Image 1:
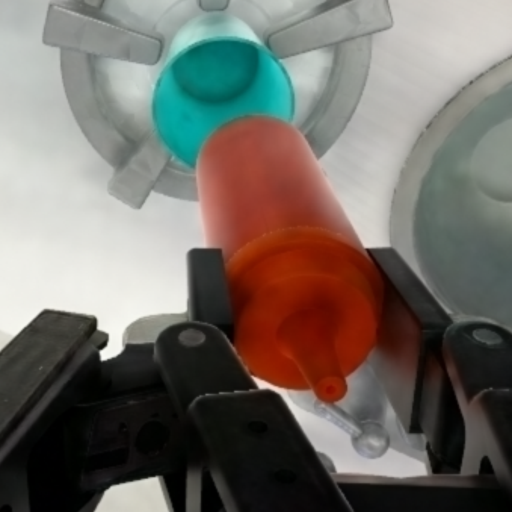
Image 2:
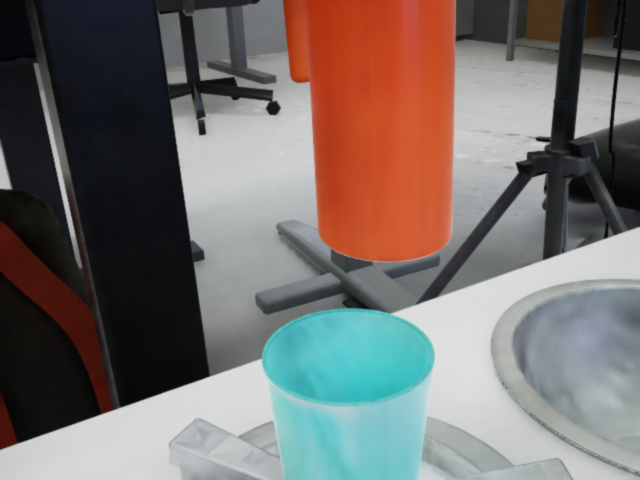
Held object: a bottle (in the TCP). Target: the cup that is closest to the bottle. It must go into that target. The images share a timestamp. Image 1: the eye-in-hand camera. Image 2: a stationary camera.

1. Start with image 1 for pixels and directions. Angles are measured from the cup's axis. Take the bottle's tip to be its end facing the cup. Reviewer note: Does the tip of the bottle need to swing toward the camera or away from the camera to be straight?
The tip needs to swing 2° away from the camera.
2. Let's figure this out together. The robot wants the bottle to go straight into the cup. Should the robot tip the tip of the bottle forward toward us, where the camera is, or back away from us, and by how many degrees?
Back away from us, 2 degrees.
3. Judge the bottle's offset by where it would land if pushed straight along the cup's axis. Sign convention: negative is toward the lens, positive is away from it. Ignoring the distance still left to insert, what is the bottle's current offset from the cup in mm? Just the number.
9.3
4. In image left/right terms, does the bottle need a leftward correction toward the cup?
Yes
